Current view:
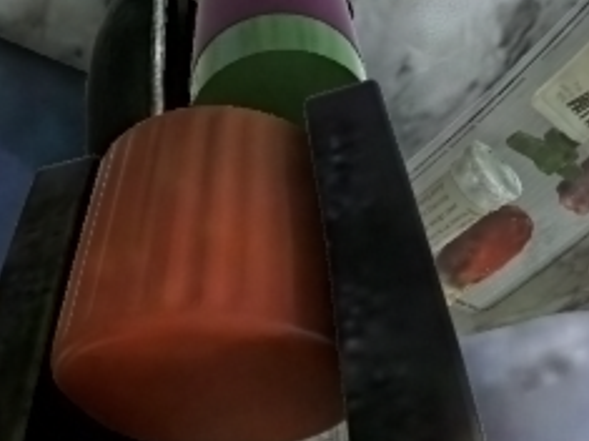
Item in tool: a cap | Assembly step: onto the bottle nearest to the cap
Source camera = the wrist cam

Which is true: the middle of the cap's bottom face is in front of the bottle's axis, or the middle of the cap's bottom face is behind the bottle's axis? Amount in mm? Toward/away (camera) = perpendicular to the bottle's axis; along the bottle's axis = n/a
behind, 0.5 mm
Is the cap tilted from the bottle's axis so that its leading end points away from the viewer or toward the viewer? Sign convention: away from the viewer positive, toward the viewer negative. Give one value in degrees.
-1
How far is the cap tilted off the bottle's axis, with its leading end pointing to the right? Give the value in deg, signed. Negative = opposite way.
1
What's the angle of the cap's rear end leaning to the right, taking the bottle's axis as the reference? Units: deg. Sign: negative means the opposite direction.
-1
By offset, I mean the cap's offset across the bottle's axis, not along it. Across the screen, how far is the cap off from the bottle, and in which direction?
6.5 mm to the left
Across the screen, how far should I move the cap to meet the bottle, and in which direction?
6.5 mm to the right
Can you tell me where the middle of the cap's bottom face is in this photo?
(220, 199)
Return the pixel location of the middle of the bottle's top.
(282, 129)
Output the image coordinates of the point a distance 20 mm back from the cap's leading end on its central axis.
(210, 384)
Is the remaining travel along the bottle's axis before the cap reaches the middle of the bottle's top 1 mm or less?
no
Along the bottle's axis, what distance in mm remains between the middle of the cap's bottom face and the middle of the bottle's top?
10.2 mm
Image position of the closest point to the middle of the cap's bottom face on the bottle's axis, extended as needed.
(287, 194)
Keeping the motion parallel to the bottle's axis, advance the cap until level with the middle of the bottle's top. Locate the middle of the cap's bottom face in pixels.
(222, 134)
